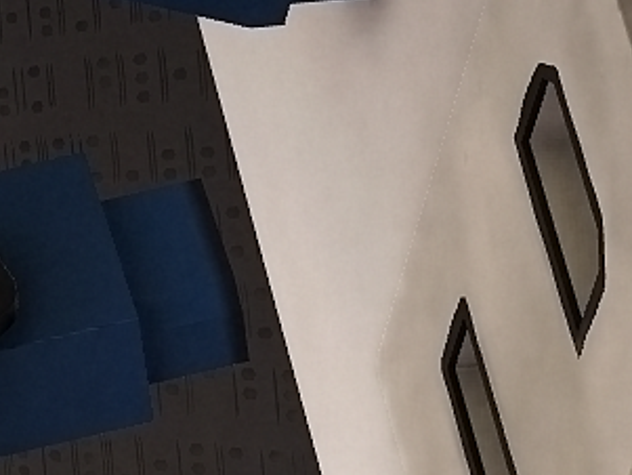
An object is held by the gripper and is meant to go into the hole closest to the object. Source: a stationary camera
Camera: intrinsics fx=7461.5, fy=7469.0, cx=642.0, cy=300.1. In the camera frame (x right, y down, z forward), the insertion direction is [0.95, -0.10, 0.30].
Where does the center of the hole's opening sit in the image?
(562, 196)

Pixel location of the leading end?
(222, 261)

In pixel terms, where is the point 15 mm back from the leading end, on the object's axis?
(46, 302)

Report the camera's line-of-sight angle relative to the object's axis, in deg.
85 deg

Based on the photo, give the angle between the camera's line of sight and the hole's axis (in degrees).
73 deg

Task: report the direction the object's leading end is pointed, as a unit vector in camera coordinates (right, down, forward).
[0.96, -0.23, 0.15]

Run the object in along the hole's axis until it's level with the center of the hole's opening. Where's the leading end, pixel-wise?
(555, 227)

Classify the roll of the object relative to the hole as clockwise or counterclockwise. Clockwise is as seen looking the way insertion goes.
Counterclockwise

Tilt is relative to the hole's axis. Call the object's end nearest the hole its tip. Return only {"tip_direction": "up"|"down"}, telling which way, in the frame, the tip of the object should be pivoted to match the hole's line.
{"tip_direction": "down"}

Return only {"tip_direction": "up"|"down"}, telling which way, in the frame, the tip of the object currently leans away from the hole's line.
{"tip_direction": "up"}

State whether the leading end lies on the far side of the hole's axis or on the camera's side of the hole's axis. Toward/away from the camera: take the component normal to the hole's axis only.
Far side

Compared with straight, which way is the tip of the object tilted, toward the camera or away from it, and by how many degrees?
Toward the camera, 9°

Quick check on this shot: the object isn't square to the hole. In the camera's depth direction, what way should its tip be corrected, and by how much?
Away from the camera, 9°

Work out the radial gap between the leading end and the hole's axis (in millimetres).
4 mm
